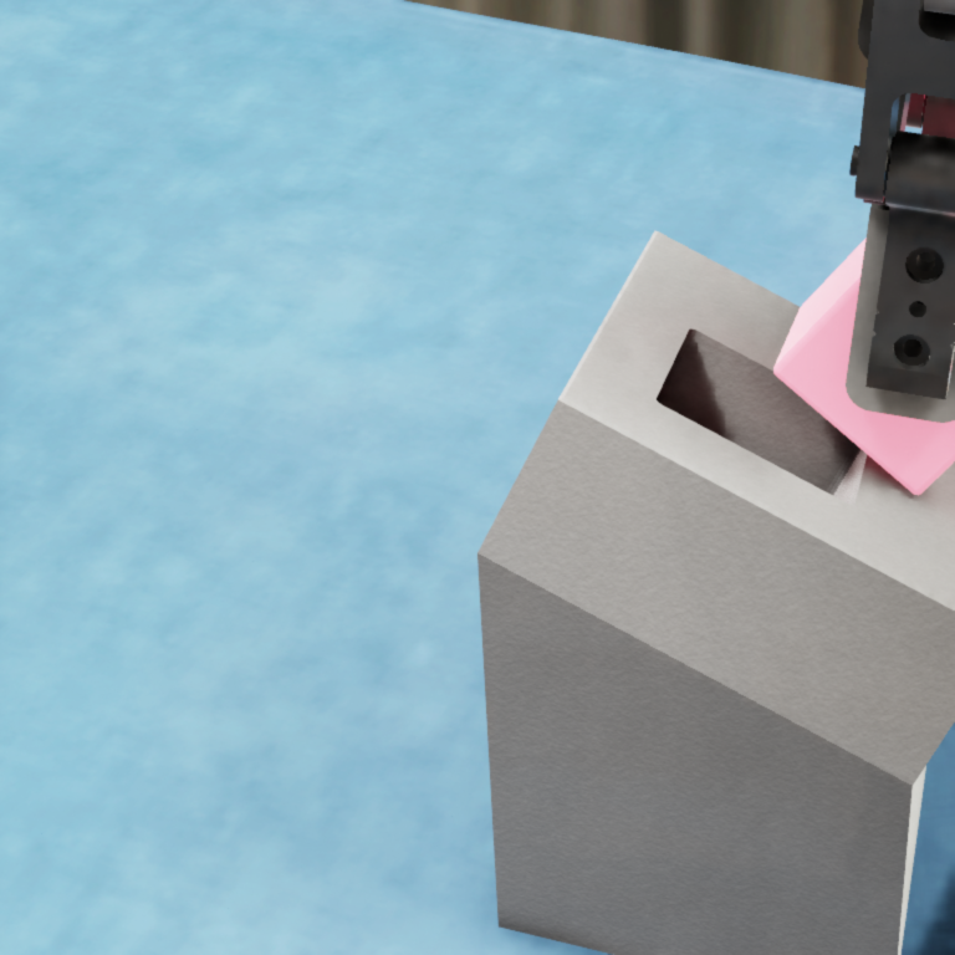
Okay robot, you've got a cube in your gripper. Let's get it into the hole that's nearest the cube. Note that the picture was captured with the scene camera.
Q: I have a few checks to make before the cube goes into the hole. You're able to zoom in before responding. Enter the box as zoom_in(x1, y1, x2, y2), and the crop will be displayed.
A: zoom_in(410, 240, 920, 750)
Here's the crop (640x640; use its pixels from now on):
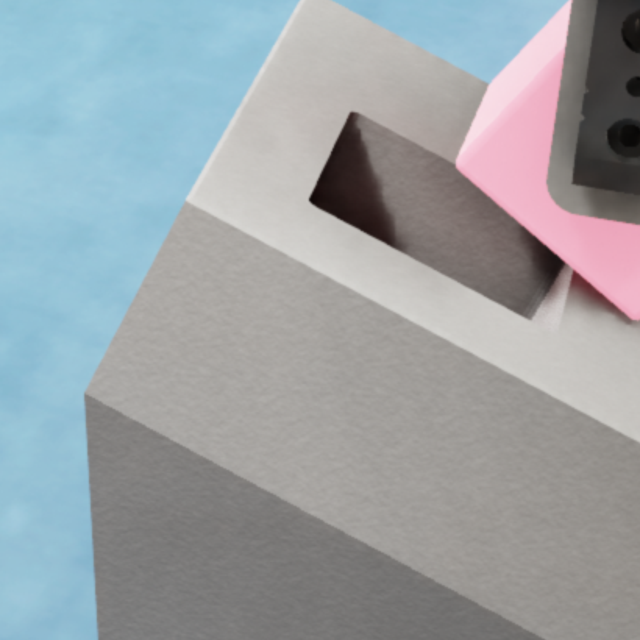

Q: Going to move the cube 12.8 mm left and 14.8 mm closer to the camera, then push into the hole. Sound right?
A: No. Tilt the cube's tail end 13 degrees left, pivoting on its leading end. Then make that move, and guide it straight in.

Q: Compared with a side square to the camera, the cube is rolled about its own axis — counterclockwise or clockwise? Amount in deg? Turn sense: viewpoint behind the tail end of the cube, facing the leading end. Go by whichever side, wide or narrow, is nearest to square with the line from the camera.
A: Counterclockwise, 9 degrees
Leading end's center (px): [558, 202]
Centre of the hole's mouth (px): [450, 217]
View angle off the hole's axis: 68 degrees
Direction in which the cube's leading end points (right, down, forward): [-0.60, 0.66, 0.46]
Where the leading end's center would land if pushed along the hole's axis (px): [543, 228]
